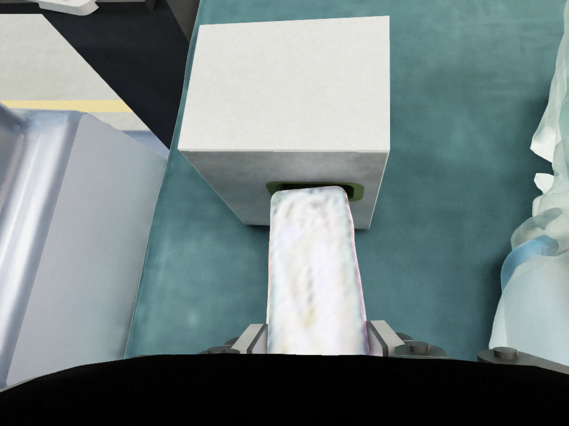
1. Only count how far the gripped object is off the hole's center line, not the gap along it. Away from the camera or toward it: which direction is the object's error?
Toward the camera.
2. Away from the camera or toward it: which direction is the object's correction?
Away from the camera.
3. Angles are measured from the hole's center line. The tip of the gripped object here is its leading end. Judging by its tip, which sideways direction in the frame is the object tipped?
Left
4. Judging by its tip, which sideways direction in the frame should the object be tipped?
Right
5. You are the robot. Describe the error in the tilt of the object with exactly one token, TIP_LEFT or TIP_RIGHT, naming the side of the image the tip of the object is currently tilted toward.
TIP_LEFT
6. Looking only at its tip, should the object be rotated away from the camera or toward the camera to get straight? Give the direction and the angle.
Toward the camera, 17°
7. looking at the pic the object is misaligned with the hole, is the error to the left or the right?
to the left
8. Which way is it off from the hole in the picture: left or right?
Left
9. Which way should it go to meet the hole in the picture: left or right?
Right
